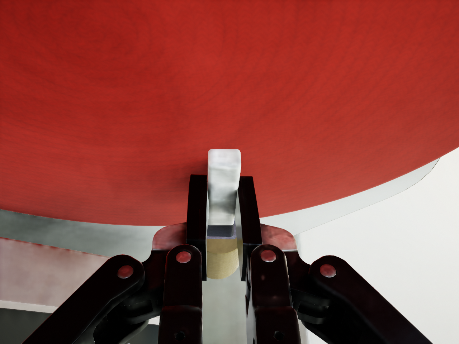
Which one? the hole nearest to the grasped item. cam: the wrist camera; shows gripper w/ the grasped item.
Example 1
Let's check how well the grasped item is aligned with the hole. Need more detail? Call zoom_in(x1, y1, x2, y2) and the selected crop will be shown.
zoom_in(150, 140, 280, 270)
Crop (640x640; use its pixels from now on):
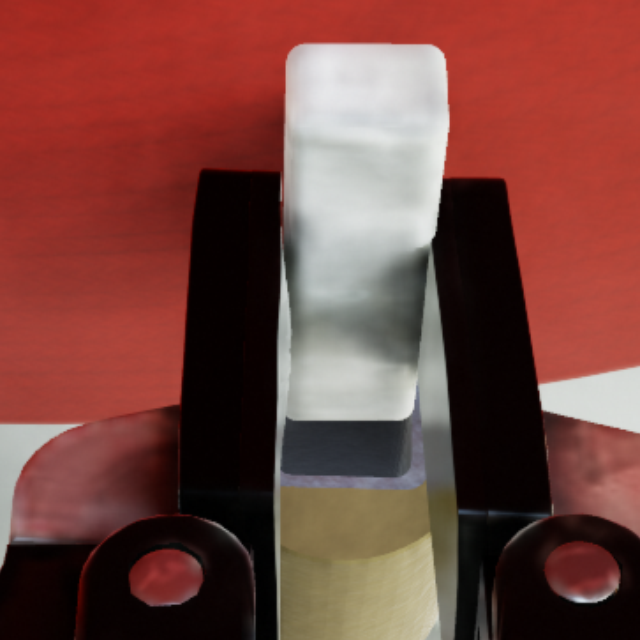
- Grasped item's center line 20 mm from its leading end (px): [354, 273]
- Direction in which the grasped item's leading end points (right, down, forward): [-0.05, 0.55, 0.83]
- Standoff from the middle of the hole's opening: 18.6 mm
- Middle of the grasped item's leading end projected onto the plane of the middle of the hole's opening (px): [339, 459]
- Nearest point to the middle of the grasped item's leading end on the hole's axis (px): [351, 352]

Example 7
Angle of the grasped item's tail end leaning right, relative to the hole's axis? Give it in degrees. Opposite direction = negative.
-1

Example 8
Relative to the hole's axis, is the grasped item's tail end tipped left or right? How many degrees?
1° left

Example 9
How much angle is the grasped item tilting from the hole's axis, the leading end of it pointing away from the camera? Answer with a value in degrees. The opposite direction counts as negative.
-5

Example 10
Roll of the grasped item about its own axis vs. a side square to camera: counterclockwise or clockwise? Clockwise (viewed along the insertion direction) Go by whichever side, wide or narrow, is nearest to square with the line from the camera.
Counterclockwise

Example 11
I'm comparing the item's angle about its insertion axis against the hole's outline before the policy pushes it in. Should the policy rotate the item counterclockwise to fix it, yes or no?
No.

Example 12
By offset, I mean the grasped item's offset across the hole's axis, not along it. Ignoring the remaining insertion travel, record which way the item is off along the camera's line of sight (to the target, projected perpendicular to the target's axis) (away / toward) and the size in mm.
Toward, 3.2 mm
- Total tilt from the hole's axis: 5°
